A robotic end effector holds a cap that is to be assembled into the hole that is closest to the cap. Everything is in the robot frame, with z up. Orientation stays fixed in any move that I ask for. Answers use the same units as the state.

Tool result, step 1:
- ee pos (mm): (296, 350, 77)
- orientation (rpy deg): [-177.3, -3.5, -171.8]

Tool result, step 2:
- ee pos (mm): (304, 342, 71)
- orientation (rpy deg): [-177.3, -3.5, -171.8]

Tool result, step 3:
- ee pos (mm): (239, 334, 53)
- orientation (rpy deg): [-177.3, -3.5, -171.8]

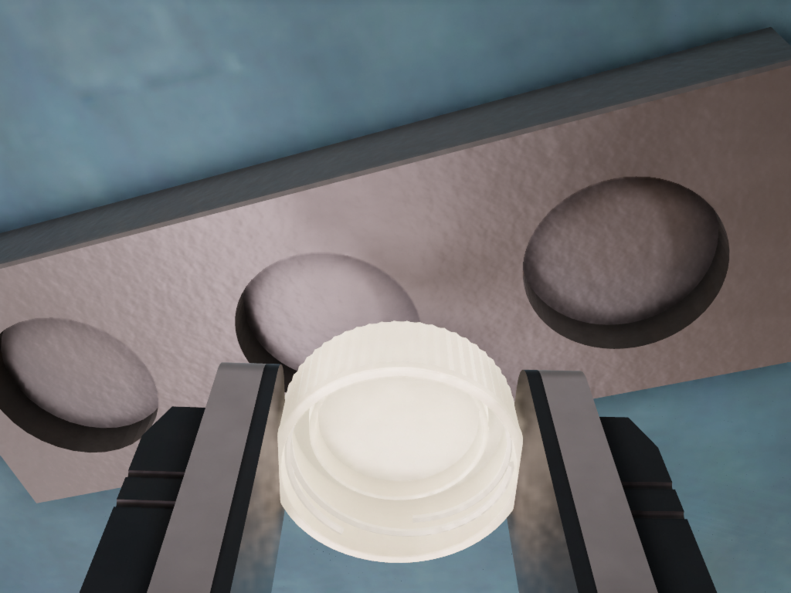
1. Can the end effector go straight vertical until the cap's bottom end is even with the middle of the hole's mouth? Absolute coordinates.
(239, 334, 24)

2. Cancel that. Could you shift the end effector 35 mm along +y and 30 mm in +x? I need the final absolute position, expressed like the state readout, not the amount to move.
(269, 369, 53)

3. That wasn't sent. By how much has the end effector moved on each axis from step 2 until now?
(-65, -8, -18)

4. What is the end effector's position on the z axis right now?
53
